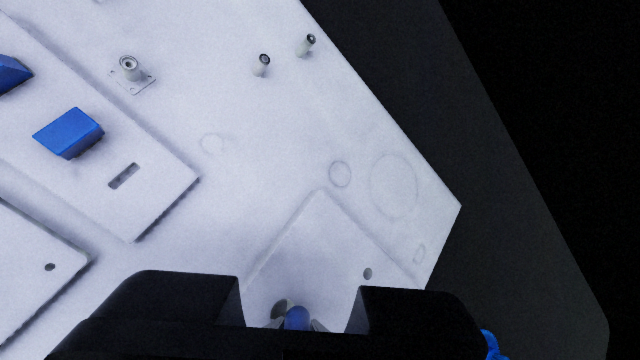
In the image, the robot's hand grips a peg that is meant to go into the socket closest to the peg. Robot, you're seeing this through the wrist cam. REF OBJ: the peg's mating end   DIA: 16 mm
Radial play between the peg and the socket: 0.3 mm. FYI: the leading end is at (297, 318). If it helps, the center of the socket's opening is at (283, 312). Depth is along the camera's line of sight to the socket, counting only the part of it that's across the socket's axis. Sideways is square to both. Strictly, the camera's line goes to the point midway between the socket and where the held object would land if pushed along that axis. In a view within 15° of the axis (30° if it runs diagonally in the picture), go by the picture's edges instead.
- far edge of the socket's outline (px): (291, 320)
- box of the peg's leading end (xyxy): [285, 305, 310, 332]
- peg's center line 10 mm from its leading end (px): (297, 324)
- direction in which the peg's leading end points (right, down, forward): [-0.05, 0.16, 0.99]
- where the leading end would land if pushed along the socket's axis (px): (293, 314)
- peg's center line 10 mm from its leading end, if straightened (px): (304, 324)
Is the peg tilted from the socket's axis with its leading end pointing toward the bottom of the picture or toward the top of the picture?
up
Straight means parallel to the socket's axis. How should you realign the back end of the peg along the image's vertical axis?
Tilt it up
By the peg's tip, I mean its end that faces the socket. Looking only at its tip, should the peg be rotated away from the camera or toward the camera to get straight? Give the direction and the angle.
Toward the camera, 22°
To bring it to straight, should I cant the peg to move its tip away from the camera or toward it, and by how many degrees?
Tip toward the camera, 22°
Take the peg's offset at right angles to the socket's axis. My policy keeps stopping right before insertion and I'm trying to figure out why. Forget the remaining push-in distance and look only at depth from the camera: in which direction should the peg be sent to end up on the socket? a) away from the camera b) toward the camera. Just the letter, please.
b
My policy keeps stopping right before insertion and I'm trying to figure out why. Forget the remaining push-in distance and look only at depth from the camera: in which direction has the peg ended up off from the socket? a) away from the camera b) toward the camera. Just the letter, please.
a
